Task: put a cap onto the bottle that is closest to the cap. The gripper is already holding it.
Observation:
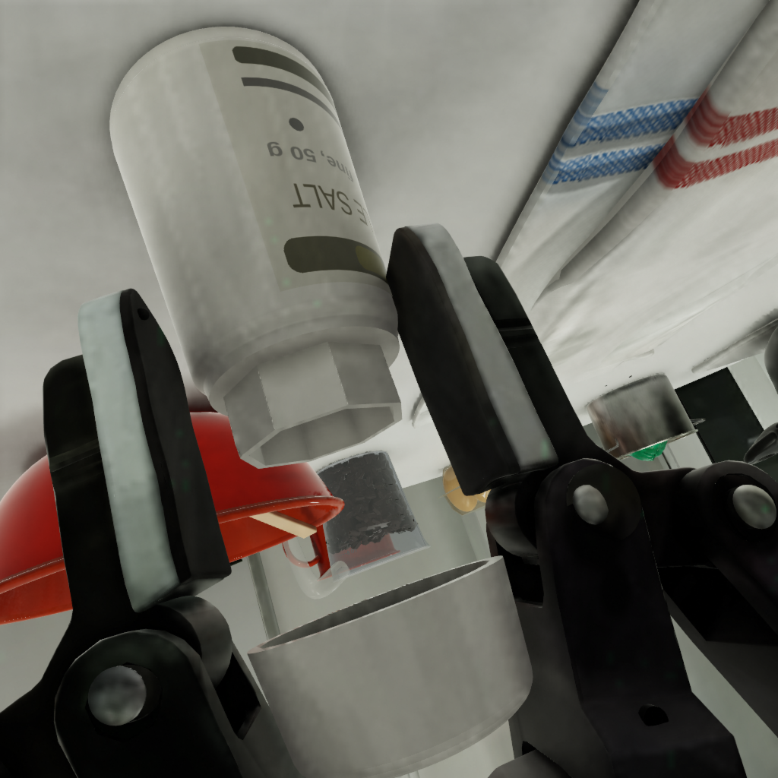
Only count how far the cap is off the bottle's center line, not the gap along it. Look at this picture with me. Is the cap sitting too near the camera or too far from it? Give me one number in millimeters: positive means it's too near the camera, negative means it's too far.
+13.6 mm
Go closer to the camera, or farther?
Farther.
